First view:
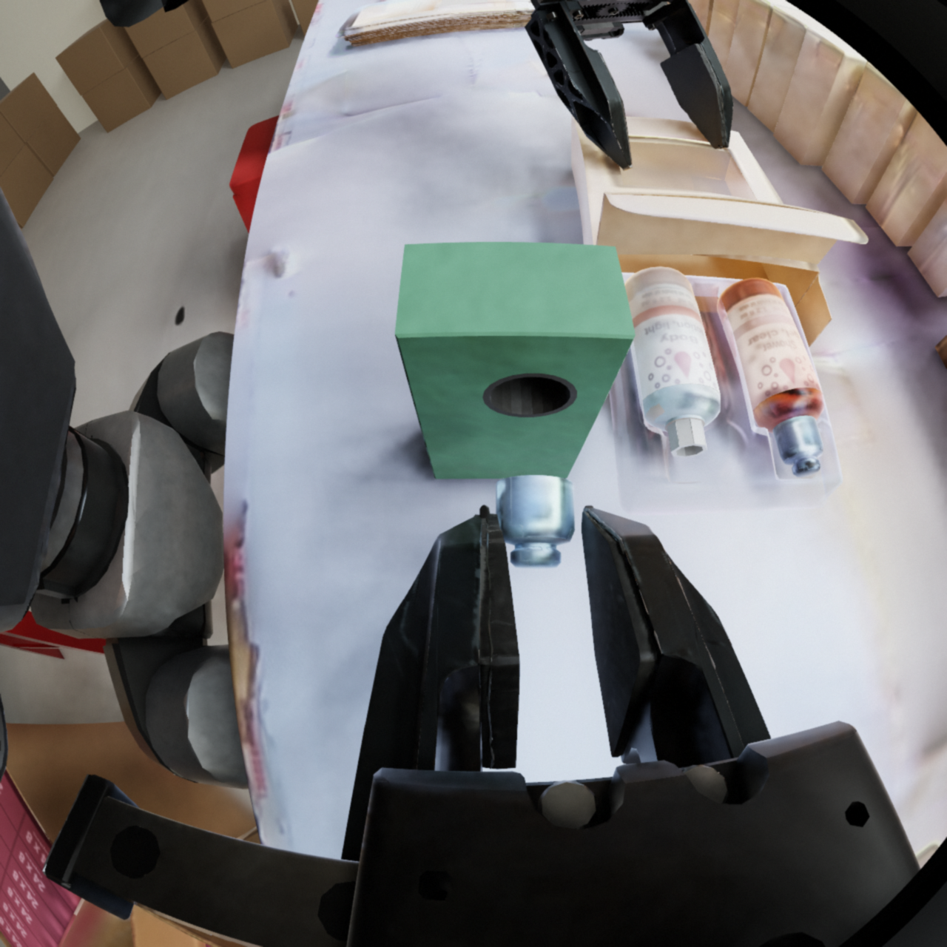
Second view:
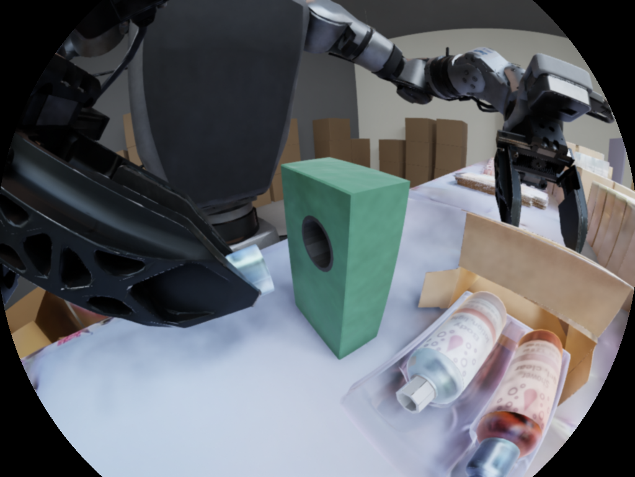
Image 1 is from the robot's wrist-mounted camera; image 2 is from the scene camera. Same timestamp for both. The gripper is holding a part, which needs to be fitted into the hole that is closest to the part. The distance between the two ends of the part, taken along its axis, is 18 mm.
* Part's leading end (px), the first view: (534, 484)
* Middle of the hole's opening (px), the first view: (530, 397)
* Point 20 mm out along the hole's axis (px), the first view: (534, 477)
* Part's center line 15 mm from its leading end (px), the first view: (535, 551)
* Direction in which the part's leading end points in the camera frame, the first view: [0.01, -0.96, 0.27]
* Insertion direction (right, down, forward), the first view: [0.00, -0.94, 0.33]
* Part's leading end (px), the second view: (264, 267)
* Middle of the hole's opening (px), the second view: (316, 244)
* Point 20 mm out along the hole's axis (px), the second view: (265, 261)
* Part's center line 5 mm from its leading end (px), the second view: (251, 272)
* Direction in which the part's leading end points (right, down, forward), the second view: [0.85, -0.34, 0.39]
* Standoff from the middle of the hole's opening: 20.8 mm
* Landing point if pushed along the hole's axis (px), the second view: (316, 248)
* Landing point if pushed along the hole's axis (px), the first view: (530, 400)

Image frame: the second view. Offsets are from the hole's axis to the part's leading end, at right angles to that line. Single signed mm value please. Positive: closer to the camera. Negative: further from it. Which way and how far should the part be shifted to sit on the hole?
0.9

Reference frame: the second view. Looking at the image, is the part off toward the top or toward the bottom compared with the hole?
It's off toward the bottom of the image.

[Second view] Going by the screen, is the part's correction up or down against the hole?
The correction is up on the screen.

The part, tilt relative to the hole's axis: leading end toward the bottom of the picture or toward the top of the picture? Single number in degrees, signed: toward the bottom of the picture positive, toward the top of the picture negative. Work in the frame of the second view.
-3

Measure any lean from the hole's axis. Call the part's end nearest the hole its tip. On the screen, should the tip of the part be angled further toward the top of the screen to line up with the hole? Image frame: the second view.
No

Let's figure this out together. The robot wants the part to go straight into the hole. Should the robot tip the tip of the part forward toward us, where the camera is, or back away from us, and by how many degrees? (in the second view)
Back away from us, 3 degrees.

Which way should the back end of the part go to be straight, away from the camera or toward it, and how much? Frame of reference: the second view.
Toward the camera, 3 degrees.
